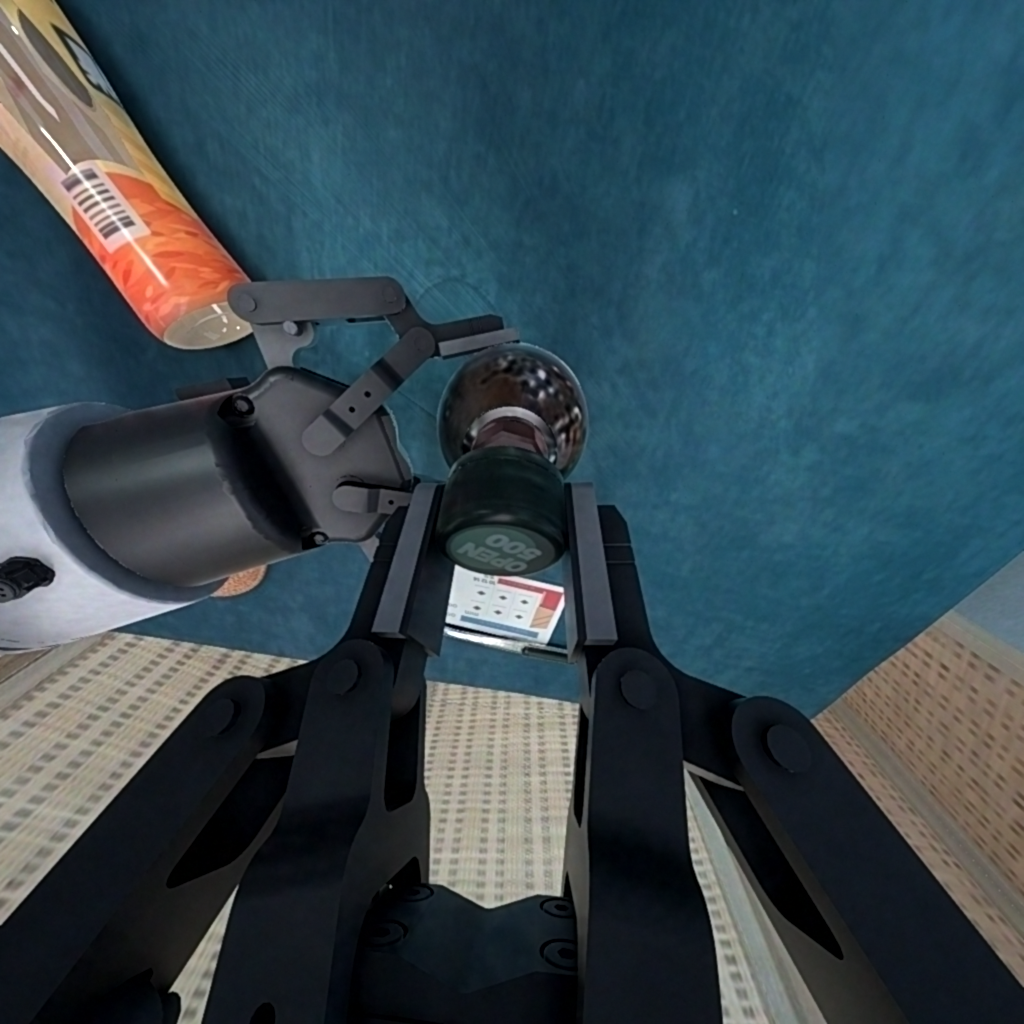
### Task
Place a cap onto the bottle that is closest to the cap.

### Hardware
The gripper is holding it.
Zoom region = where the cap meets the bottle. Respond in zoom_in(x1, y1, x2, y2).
zoom_in(390, 360, 620, 590)
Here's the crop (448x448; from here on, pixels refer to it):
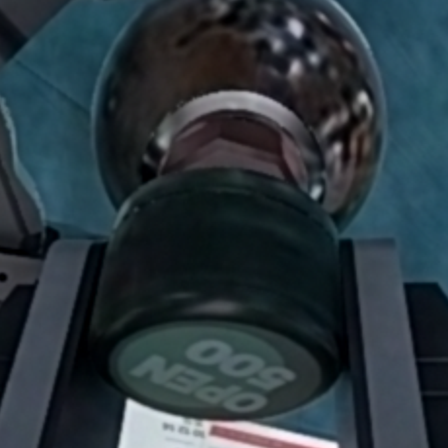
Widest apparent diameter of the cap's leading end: 226 px
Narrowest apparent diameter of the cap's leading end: 145 px
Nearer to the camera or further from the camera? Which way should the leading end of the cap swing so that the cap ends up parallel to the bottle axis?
Further
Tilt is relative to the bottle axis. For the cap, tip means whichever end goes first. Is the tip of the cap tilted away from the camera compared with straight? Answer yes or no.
no
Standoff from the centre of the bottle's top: 10.2 mm
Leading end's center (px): (225, 248)
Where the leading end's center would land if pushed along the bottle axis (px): (228, 220)
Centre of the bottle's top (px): (230, 222)
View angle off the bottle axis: 21°
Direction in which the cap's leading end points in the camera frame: [0.05, -0.82, 0.57]
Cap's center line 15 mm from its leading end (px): (218, 346)
